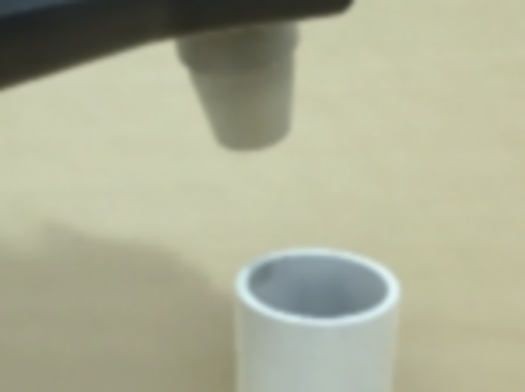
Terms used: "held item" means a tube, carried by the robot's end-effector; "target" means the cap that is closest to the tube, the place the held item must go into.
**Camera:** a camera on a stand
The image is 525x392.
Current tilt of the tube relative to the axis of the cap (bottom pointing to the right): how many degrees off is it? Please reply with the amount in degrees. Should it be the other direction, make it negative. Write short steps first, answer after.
Bottom at (253, 135)
10 mm back along its center line: (237, 34)
If it were straight, that would be at (257, 25)
The difference has a component of 18.8 px to the left
At about 11.8 px/mm, that's 18.8 / 11.8 = 1.6 mm
Its back end leans asin(1.6 / 10) = 9° that way, so its bottom points to the right
So: 9
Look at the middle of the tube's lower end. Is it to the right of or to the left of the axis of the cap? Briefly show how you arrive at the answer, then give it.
Bottom at (253, 135), cap at (317, 285)
Gap along the axis ≈ 15.5 mm
Pushed straight in, it lands at (247, 295)
Its miss has a component of 69.8 px to the left
Scale that way ≈ 11.05 px/mm
Offset = 69.8 / 11.05 = 6.3 mm
So: Left
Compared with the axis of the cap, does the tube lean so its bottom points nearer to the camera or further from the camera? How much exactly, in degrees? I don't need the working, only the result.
Further, 11°
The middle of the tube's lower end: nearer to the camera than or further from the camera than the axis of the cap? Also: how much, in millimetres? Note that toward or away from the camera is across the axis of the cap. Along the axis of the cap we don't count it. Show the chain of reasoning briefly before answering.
Bottom at (253, 135), cap at (317, 285)
Gap along the axis ≈ 15.5 mm
Pushed straight in, it lands at (247, 295)
Its miss has a component of 14.2 px nearer to the camera
Scale that way ≈ 5.09 px/mm
Offset = 14.2 / 5.09 = 2.8 mm
So: Nearer, 2.8 mm
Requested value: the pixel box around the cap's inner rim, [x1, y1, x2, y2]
[247, 254, 388, 318]
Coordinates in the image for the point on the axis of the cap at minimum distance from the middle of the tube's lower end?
(325, 126)
